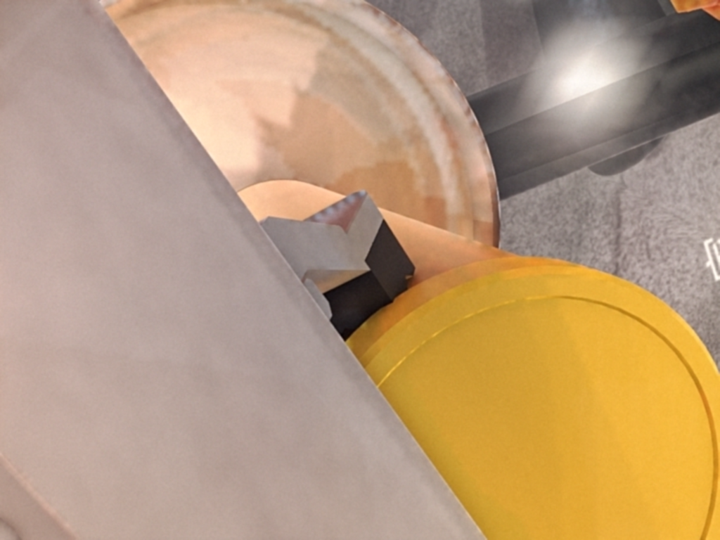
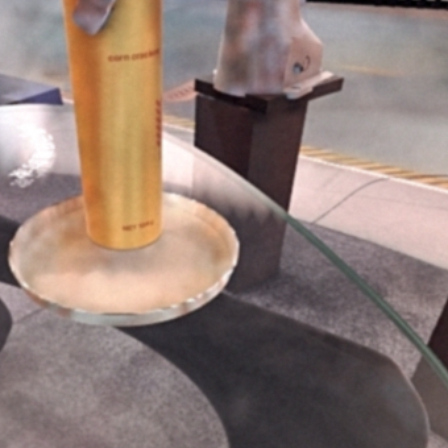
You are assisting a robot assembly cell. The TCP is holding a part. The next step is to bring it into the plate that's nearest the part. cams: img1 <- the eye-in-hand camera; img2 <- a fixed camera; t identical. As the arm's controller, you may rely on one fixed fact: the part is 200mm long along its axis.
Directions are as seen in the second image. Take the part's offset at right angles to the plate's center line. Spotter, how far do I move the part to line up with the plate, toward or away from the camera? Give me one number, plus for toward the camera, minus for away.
+14.0 mm
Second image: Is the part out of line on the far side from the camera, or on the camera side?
On the far side from the camera, 14.0 mm.
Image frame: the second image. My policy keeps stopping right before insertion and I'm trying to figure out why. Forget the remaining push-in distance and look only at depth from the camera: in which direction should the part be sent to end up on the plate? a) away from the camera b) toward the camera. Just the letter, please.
b
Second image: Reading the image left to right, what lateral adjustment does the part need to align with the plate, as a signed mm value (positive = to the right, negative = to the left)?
-1.9 mm
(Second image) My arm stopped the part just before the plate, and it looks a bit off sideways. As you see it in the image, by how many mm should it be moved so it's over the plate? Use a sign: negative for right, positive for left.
+1.9 mm
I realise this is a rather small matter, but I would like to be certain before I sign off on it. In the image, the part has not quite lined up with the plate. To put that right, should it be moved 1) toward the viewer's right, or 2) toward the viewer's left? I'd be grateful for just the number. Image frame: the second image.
2
